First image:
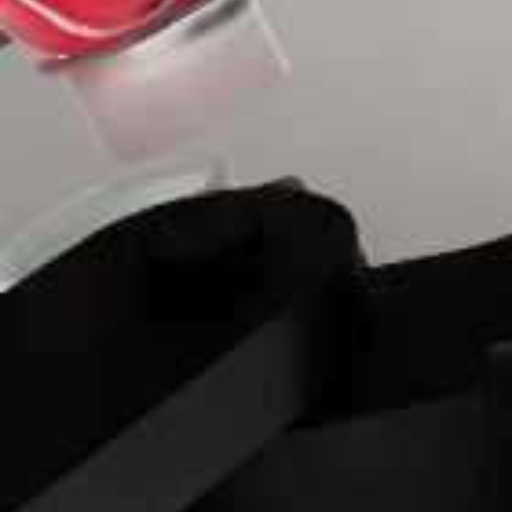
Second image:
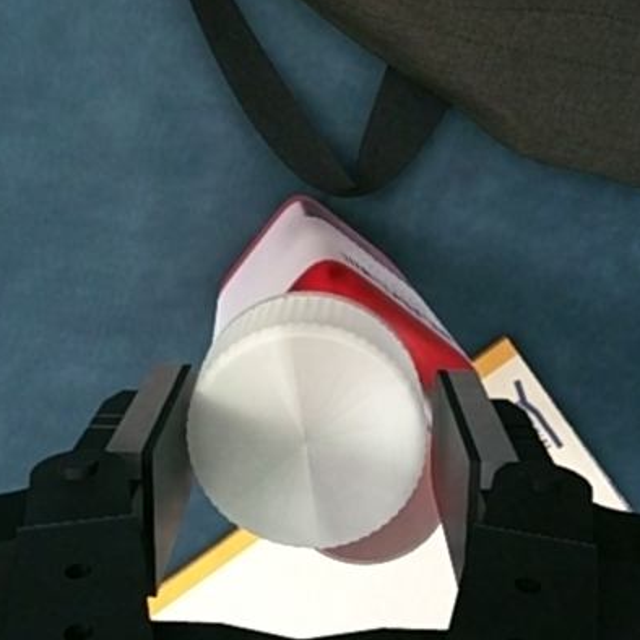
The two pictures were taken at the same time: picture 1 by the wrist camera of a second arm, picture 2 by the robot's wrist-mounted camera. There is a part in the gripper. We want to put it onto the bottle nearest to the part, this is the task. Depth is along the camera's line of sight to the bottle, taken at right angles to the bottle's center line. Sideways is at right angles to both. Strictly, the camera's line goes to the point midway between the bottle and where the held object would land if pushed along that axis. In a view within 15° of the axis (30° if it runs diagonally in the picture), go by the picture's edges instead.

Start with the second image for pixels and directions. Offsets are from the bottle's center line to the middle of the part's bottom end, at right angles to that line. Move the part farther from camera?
Yes

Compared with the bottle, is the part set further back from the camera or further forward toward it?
Further forward

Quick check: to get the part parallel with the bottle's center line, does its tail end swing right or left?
Right
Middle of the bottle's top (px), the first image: (198, 114)
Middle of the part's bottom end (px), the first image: (110, 214)
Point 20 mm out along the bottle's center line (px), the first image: (248, 209)
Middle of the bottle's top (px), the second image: (367, 485)
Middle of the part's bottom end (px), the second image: (309, 397)
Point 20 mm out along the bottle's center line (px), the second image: (383, 536)
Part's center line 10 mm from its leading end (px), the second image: (308, 420)
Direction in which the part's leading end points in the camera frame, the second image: [0.04, -0.20, 0.98]
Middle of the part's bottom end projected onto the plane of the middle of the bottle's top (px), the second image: (307, 386)
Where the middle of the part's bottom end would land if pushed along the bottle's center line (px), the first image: (94, 184)

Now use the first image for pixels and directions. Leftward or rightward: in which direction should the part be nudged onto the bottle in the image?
Rightward
